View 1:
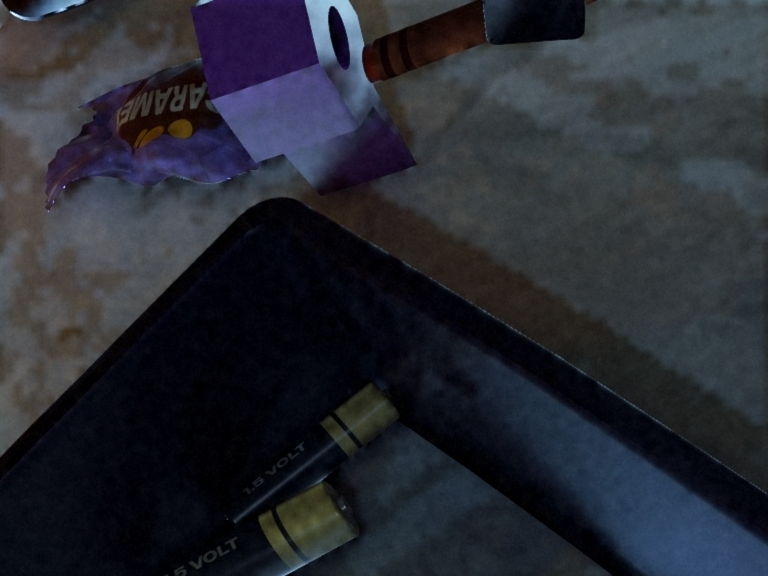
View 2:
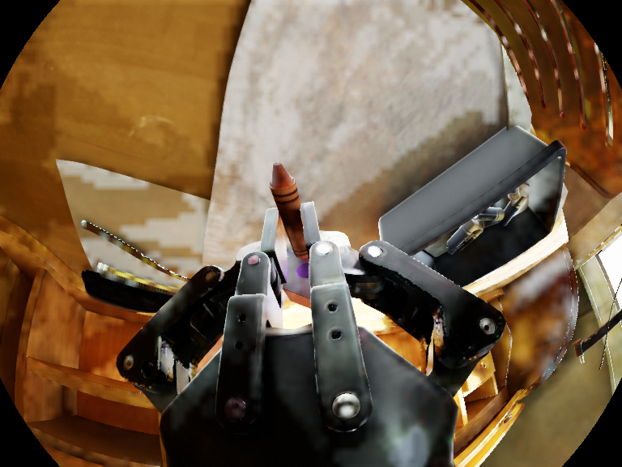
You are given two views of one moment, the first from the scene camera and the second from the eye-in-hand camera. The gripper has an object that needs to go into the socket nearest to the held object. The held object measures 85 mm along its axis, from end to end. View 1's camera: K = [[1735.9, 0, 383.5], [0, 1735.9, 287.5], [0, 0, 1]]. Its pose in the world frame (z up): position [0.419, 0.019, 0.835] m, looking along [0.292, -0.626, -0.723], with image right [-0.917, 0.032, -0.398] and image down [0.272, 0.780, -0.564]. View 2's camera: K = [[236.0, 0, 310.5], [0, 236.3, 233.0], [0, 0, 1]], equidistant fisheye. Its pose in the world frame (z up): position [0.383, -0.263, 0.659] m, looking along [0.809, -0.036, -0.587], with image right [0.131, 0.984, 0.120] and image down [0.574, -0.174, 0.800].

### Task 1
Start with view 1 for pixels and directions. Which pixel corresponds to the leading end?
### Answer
(367, 64)
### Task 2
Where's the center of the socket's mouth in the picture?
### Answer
(339, 37)
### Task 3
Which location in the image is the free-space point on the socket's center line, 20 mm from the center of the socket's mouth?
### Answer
(419, 9)
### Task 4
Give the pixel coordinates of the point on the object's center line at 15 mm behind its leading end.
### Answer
(425, 42)
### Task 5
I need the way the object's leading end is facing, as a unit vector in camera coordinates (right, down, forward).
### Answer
[-0.89, 0.30, 0.35]
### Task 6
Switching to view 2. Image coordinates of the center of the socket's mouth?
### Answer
(308, 270)
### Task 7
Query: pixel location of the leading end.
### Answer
(303, 254)
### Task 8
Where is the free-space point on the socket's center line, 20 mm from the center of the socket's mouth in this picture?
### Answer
(303, 255)
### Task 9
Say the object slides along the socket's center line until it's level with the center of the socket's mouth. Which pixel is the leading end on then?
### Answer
(304, 255)
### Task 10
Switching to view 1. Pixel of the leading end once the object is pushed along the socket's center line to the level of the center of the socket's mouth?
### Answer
(360, 67)
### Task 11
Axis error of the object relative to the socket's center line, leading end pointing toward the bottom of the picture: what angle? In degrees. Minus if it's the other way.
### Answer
2
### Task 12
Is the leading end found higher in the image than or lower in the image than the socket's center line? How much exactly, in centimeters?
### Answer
0.80 cm lower
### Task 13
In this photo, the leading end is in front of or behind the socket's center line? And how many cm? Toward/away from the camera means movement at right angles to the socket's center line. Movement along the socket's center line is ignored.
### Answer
0.94 cm behind
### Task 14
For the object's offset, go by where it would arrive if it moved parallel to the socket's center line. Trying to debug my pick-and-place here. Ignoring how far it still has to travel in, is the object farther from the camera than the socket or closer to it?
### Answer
Farther
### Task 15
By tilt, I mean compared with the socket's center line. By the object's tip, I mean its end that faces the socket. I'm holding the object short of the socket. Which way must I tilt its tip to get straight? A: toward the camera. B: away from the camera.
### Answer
A
